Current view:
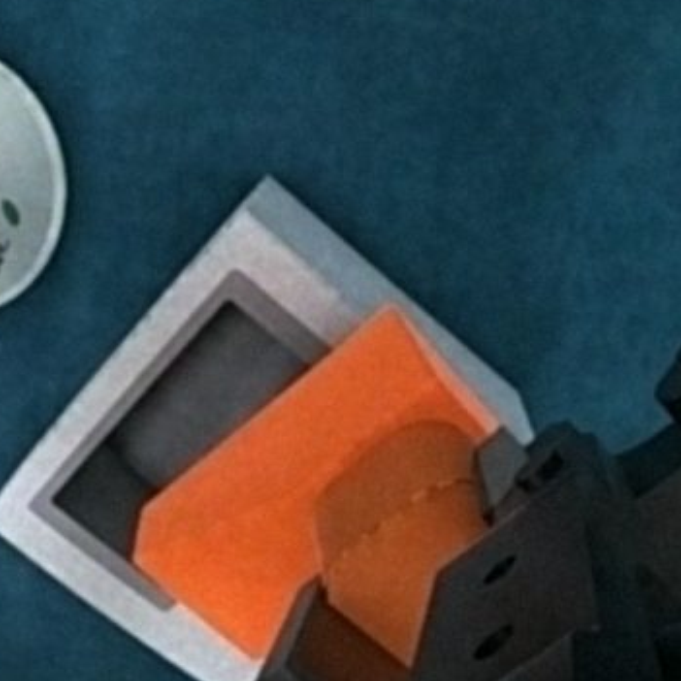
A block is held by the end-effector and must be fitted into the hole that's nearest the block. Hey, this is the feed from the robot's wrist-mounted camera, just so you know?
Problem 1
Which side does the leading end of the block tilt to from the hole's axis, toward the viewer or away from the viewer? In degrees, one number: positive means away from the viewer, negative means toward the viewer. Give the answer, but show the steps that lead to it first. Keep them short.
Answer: Leading end at (316, 468)
30 mm back along its center line: (333, 550)
If it were straight, that would be at (304, 555)
The difference has a component of 10.9 px toward the viewer
At about 5.04 px/mm, that's 10.9 / 5.04 = 2.2 mm
Its back end leans asin(2.2 / 30) = 4° that way, so its leading end points away from the viewer
Final answer: +4

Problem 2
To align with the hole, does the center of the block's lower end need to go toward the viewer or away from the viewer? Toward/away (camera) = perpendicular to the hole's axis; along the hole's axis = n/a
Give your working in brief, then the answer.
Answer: Leading end at (316, 468), hole at (194, 459)
Gap along the axis ≈ 14.8 mm
Pushed straight in, it lands at (321, 434)
Its miss has a component of 59.3 px toward the viewer
Scale that way ≈ 4.13 px/mm
Offset = 59.3 / 4.13 = 14.4 mm
Final answer: away

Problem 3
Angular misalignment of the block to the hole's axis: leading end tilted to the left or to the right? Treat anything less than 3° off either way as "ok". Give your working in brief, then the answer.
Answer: Leading end at (316, 468)
30 mm back along its center line: (333, 550)
If it were straight, that would be at (304, 555)
The difference has a component of 25.3 px to the right
At about 6.2 px/mm, that's 25.3 / 6.2 = 4.1 mm
Its back end leans asin(4.1 / 30) = 8° that way, so its leading end points to the left
Final answer: left

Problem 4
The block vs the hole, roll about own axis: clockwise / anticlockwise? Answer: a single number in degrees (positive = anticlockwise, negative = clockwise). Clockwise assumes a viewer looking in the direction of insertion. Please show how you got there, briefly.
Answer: Across its leading end, its midline runs from (197, 561) to (444, 362)
Matched to the hole, that would run from (214, 574) to (428, 347)
So it's rolled about 8° clockwise
Final answer: -8
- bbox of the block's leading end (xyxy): [139, 302, 494, 608]
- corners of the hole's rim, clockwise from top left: (228, 296), (361, 407), (169, 593), (48, 500)
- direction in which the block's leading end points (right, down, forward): [-0.15, -0.18, 0.97]
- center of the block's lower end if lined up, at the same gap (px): (180, 493)
